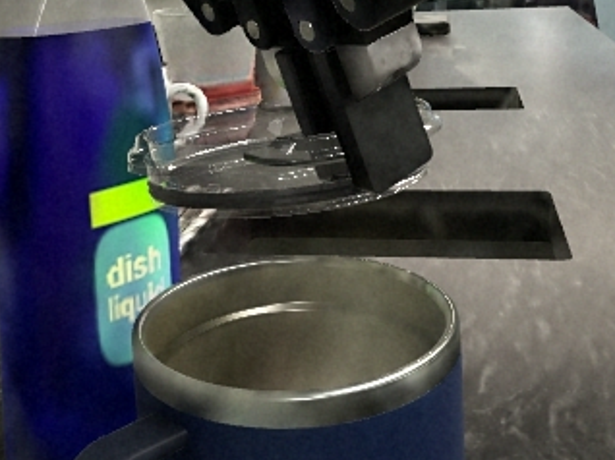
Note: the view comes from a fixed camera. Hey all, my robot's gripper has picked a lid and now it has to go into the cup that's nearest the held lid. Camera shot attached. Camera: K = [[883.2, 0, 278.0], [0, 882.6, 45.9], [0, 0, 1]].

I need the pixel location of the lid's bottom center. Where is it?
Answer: [289, 182]
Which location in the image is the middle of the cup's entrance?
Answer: [294, 312]
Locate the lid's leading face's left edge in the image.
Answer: [153, 197]
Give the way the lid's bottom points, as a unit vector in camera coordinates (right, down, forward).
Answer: [0.11, 0.99, 0.05]
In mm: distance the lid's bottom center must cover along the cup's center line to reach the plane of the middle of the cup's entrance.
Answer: 32 mm
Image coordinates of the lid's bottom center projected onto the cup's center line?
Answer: [288, 199]
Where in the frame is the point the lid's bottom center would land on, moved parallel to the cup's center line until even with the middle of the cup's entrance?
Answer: [295, 287]
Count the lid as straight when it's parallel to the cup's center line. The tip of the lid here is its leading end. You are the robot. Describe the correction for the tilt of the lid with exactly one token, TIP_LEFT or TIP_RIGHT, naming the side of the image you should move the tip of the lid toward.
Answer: TIP_LEFT
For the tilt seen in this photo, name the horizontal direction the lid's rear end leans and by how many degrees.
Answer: Left, 3.4°
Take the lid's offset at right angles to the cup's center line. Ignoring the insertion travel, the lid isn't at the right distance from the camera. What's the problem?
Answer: It's too far from the camera.
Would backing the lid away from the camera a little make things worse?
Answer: Yes
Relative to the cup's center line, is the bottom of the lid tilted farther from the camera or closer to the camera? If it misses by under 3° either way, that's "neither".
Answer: Closer
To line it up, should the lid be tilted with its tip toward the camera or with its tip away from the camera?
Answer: Tilt it 4.1° with its tip away from the camera.
